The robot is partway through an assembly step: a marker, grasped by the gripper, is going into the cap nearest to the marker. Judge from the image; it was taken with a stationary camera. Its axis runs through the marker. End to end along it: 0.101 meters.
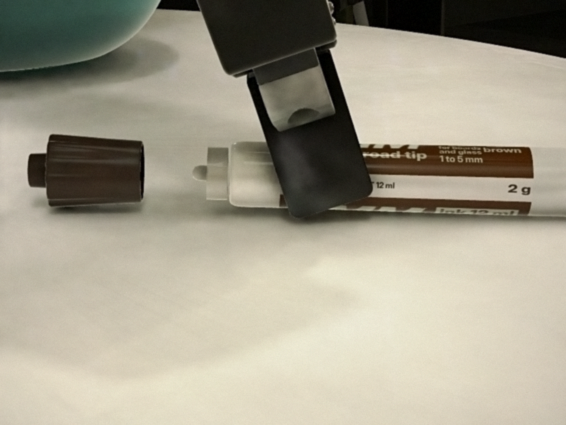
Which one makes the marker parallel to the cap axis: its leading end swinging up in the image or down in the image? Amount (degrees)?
down, 0.7°
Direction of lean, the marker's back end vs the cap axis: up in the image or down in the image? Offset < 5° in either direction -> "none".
none
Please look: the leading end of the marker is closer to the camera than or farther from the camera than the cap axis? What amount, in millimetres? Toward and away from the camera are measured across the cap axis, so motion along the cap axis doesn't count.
Can't tell exactly from this view: somewhere between 3.0 mm closer and 12.0 mm farther. I'd look again from closer, or from another side.
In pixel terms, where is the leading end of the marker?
(192, 172)
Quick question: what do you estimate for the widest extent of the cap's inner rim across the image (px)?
56 px
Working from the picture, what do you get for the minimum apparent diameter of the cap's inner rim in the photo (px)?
4 px
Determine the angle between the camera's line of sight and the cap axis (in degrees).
86.0°
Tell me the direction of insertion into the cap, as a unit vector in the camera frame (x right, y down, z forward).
[-1.00, -0.01, -0.02]
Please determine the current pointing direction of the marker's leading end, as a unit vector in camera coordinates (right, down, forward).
[-1.00, -0.02, -0.03]
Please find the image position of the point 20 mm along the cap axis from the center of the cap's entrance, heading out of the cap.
(220, 173)
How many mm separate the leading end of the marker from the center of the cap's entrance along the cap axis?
12.7 mm
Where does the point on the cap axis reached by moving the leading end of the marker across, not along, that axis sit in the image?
(192, 172)
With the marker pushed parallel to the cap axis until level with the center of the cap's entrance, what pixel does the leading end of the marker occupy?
(142, 172)
